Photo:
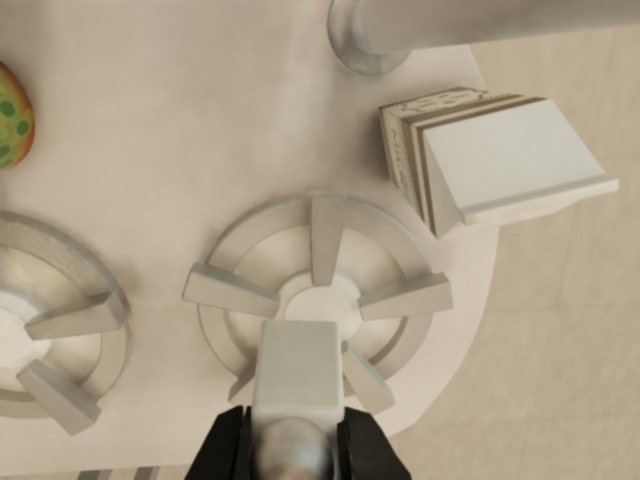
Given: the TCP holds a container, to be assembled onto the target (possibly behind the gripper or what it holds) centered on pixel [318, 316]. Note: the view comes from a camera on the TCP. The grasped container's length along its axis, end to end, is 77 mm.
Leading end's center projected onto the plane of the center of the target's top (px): [299, 311]
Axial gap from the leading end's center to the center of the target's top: 35.4 mm
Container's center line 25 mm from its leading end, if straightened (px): [299, 395]
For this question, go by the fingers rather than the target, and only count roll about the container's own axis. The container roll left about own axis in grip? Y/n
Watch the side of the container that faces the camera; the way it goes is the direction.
No
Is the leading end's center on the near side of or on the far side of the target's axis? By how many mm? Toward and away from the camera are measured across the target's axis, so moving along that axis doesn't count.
Near side, 3.5 mm
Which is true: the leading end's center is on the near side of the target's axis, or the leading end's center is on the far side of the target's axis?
Near side
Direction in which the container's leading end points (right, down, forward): [-0.03, -0.25, 0.97]
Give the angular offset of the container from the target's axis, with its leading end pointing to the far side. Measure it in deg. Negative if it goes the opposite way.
8
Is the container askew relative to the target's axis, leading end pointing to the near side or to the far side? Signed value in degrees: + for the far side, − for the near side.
8
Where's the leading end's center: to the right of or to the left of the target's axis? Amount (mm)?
Left, 9.8 mm
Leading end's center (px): [299, 355]
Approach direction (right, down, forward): [-0.04, -0.39, 0.92]
